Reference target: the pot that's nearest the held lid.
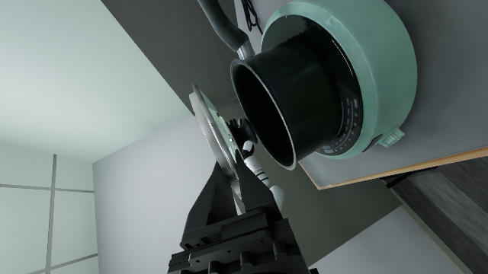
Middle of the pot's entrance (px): (259, 119)
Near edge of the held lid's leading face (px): (254, 129)
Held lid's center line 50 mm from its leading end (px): (224, 143)
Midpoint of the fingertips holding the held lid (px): (230, 156)
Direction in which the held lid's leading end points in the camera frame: [0.89, -0.44, 0.12]
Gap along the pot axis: 0.019 m
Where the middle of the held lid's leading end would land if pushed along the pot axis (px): (262, 124)
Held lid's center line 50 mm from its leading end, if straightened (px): (225, 144)

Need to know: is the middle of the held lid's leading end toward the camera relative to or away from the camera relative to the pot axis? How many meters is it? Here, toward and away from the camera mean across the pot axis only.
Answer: Hard to tell from this view: somewhere between 0.012 m toward and 0.016 m away. A closer look or another angle would help.

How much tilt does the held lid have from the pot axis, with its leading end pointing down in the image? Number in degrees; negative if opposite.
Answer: 2
